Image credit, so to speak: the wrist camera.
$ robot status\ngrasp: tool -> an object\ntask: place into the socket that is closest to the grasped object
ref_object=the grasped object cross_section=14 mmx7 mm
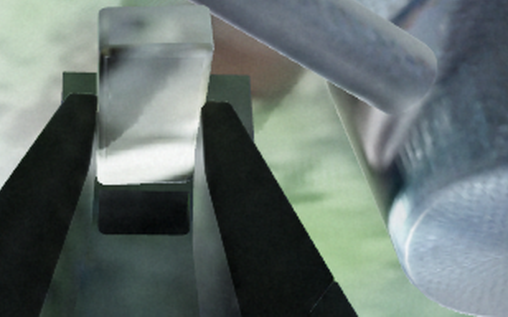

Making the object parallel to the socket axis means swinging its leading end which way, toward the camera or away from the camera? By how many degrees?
1° toward
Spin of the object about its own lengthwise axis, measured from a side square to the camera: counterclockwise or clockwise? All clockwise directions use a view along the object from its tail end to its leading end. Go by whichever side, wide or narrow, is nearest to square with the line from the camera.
Counterclockwise
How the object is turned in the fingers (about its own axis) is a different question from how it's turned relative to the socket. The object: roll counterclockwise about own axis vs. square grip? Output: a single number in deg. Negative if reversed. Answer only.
+6
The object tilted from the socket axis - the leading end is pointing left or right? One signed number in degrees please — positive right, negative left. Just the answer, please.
0
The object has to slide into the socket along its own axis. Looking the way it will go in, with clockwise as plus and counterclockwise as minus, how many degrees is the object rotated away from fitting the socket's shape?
-3°
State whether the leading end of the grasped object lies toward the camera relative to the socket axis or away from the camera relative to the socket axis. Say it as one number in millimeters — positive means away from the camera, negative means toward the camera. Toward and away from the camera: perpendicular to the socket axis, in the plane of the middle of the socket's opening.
-6
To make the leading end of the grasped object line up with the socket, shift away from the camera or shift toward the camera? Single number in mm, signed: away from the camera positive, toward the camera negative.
+6
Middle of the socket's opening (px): (144, 212)
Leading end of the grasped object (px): (144, 165)
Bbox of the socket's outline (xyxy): [97, 190, 190, 235]
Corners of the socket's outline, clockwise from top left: (98, 190), (189, 191), (190, 235), (97, 234)
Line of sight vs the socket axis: 28°
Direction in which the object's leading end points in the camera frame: [-0.06, 0.63, 0.77]
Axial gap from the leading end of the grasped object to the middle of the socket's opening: 25 mm
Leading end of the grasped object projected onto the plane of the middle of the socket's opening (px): (139, 245)
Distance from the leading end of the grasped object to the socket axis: 6 mm
